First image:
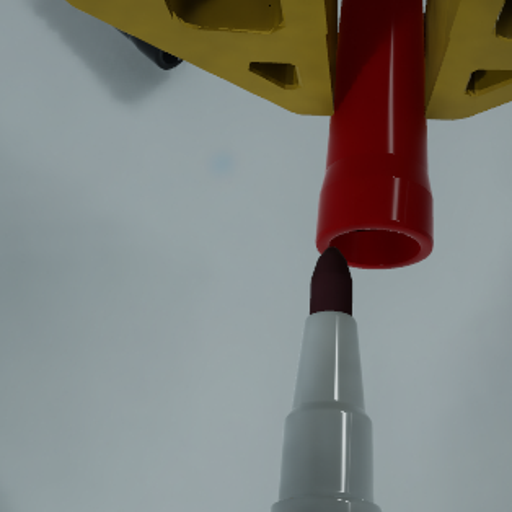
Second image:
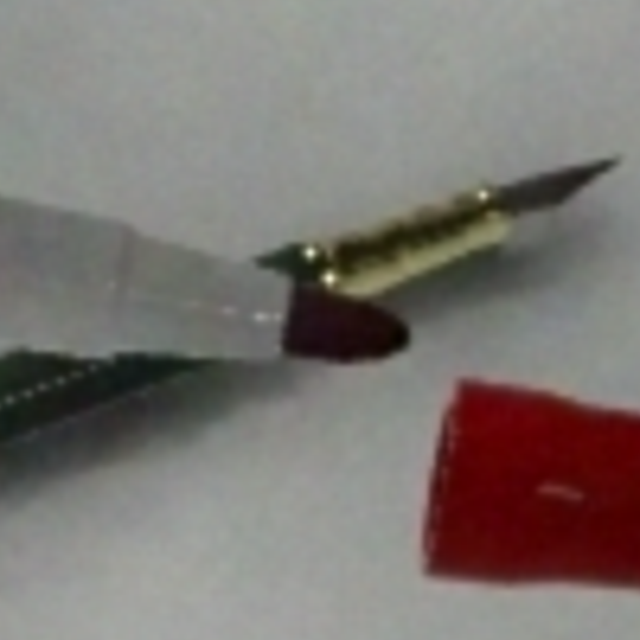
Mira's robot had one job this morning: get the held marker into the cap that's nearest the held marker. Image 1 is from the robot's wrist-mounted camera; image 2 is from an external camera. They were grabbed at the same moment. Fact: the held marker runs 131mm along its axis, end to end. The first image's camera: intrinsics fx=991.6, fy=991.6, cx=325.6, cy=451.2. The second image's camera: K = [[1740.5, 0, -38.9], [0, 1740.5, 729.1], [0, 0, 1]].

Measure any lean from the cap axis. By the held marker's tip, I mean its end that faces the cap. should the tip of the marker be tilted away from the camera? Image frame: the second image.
no

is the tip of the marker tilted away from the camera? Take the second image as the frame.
yes

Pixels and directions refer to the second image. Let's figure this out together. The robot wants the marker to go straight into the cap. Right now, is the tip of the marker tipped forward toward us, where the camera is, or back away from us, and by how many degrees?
Back away from us, 5 degrees.

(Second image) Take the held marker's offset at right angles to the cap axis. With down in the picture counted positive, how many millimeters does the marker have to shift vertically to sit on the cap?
8.9 mm

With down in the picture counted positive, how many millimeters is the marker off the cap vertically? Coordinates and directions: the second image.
-8.9 mm

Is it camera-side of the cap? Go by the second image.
Yes.

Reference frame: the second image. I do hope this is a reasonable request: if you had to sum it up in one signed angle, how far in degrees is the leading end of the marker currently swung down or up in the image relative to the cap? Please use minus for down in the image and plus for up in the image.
-3°
